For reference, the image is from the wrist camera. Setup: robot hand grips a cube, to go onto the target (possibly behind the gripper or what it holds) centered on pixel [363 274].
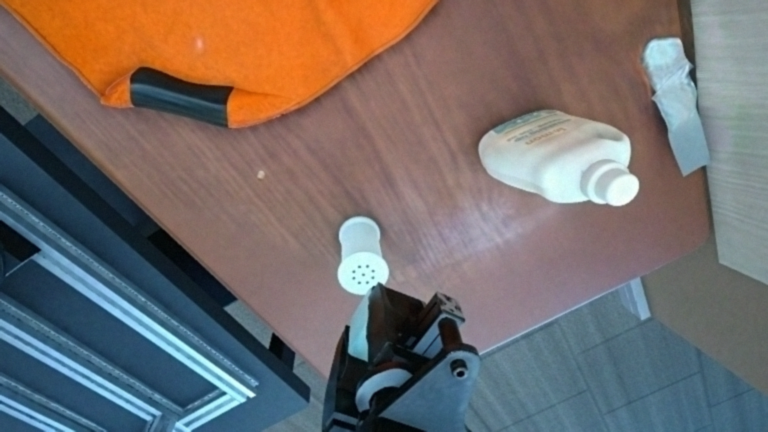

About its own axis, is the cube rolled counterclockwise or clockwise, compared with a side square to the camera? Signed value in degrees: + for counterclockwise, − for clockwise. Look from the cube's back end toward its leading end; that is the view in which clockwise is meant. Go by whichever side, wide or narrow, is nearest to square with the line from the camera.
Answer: -28
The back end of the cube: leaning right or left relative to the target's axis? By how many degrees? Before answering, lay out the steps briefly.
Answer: Leading end at (381, 310)
10 mm back along its center line: (381, 324)
If it were straight, that would be at (383, 324)
The difference has a component of 1.6 px left
At about 2.02 px/mm, that's 1.6 / 2.02 = 0.8 mm
Its back end leans asin(0.8 / 10) = 5° that way, so its leading end points right
Final answer: left, 5°
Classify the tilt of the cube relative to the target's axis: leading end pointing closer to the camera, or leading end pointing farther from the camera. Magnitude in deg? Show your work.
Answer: If it were straight, the cube would be seen about 41° from end-on
It's seen about 41° from end-on
Its back end leans 41 - 41 = 0°
Final answer: 0°
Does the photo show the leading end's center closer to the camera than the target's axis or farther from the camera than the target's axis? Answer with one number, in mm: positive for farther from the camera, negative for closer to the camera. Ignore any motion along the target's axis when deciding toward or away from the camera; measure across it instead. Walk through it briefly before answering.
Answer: Leading end at (381, 310), target at (363, 274)
Gap along the axis ≈ 24.9 mm
Pushed straight on, it lands at (376, 282)
Its miss has a component of 9.2 px farther from the camera
Scale that way ≈ 1.41 px/mm
Offset = 9.2 / 1.41 = 6.5 mm
Final answer: 6.5
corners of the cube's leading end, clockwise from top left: (370, 284), (413, 302), (391, 334), (349, 319)
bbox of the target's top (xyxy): [337, 252, 389, 295]
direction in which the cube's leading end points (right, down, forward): [-0.03, -0.43, 0.90]
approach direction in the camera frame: [-0.11, -0.43, 0.90]
